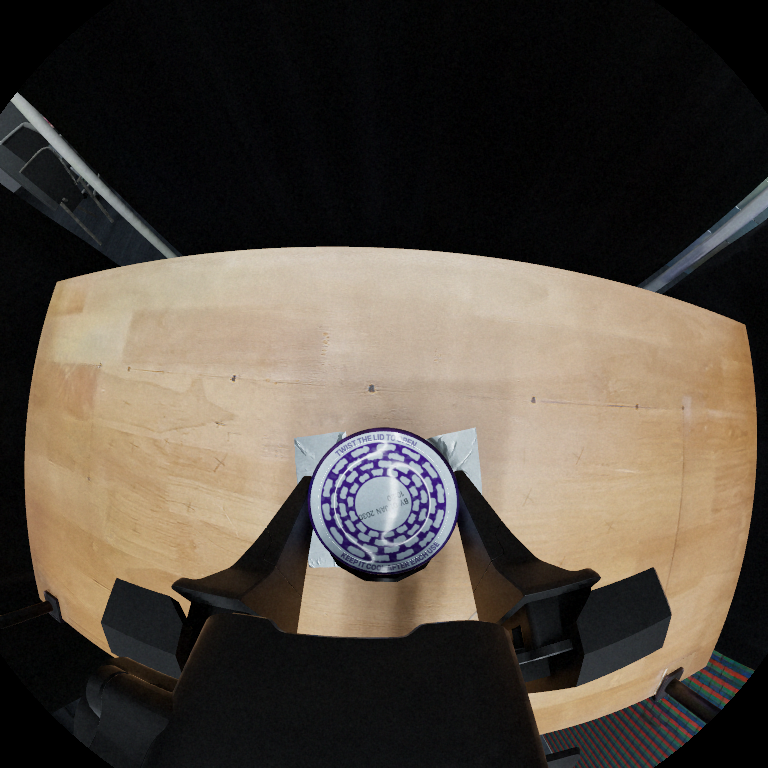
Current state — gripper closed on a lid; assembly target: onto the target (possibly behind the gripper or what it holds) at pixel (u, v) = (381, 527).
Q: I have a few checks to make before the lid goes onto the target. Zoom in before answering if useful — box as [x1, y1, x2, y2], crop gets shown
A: [230, 380, 520, 670]
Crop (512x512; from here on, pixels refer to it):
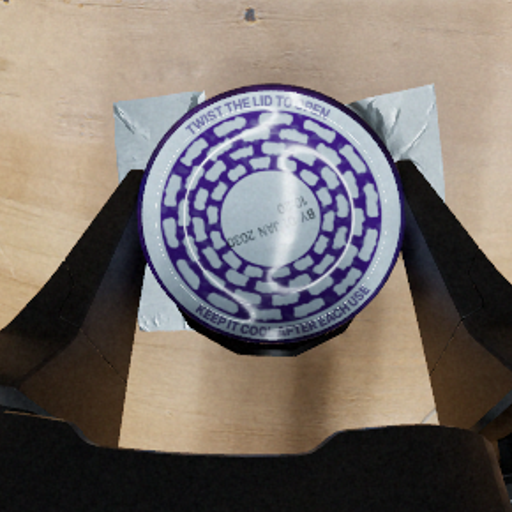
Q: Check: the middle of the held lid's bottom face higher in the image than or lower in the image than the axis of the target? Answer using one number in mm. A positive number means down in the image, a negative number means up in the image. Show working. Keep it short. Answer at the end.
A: Leading end at (271, 213), target at (267, 260)
Gap along the axis ≈ 7.1 mm
Pushed straight on, it lands at (272, 208)
Its miss has a component of 52.0 px up in the image
Scale that way ≈ 3.57 px/mm
Offset = 52.0 / 3.57 = 14.6 mm
Answer: -14.6
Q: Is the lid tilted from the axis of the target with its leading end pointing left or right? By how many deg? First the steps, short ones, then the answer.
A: Leading end at (271, 213)
10 mm back along its center line: (270, 220)
If it were straight, that would be at (269, 221)
The difference has a component of 0.2 px right
At about 4.24 px/mm, that's 0.2 / 4.24 = 0.0 mm
Its tail end leans asin(0.0 / 10) = 0° that way
Answer: 0°
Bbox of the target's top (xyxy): [159, 154, 376, 357]
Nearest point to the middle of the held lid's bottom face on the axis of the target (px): (266, 267)
